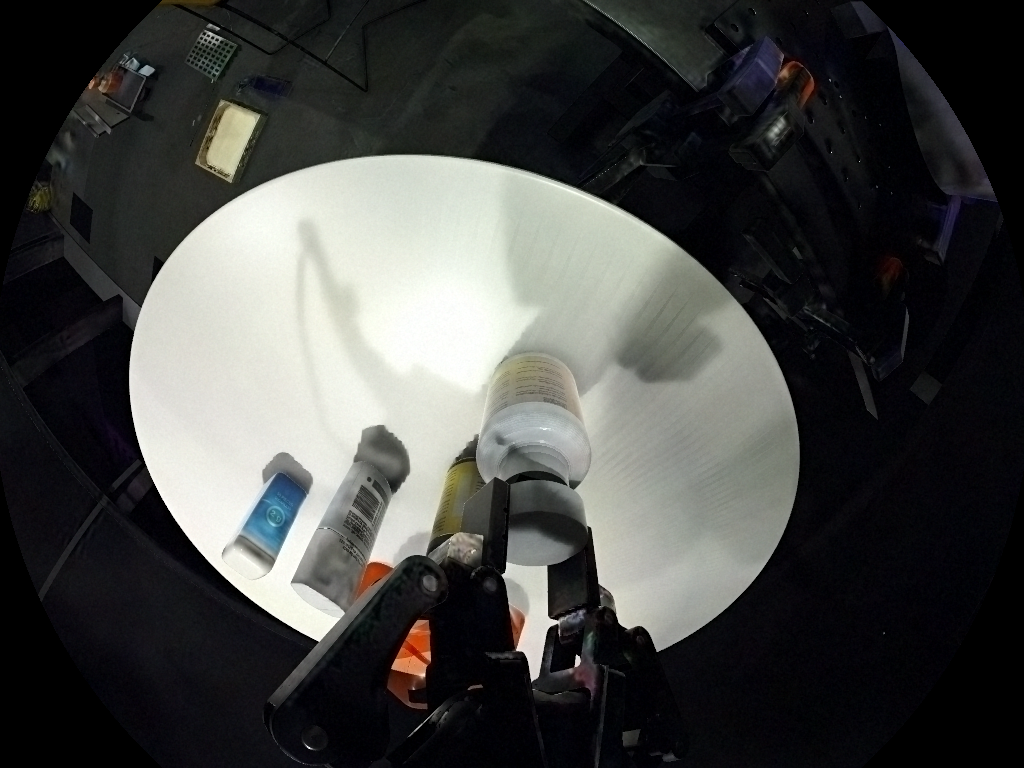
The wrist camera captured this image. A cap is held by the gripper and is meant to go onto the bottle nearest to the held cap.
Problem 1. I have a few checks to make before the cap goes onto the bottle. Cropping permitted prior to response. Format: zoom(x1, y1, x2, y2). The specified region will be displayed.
zoom(450, 420, 610, 580)
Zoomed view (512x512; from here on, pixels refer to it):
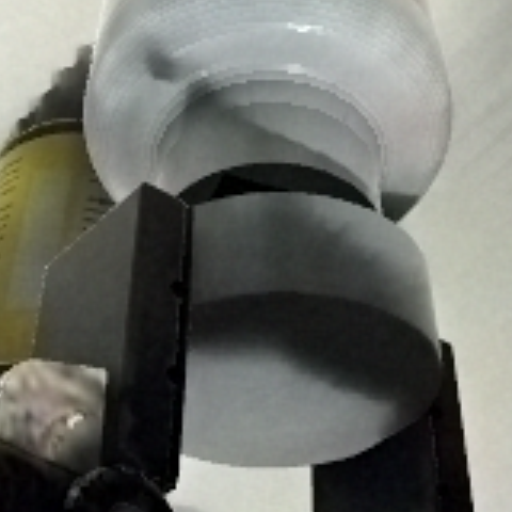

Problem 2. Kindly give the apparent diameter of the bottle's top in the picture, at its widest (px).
228 px

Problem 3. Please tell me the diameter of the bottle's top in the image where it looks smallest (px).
154 px

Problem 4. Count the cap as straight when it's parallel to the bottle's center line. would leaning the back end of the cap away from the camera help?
no

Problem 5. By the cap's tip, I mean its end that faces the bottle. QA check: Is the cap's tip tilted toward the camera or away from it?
The tip is tilted 4° toward the camera.

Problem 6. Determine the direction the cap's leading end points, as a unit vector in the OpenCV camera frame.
[0.03, -0.53, 0.85]

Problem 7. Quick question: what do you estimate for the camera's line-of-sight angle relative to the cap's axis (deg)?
53°

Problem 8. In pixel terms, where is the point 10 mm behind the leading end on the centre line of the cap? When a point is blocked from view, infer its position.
[274, 361]

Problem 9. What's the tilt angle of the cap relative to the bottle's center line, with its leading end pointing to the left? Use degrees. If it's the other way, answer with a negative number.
0

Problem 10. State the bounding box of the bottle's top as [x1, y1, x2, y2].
[156, 162, 384, 317]

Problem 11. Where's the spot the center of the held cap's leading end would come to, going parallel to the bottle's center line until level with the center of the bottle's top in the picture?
[272, 227]

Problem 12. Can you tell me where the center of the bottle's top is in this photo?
[269, 245]

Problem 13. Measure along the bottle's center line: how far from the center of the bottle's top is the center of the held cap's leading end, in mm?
12.1 mm

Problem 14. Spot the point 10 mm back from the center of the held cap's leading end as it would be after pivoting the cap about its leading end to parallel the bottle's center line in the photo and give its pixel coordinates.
[273, 358]

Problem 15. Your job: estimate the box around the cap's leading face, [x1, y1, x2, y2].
[115, 192, 429, 379]

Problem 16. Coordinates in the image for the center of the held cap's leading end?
[273, 296]

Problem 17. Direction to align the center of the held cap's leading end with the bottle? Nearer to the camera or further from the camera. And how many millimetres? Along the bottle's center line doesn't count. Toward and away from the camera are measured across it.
Further, 3.4 mm

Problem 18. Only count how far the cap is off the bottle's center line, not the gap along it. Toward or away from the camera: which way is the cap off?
Toward the camera
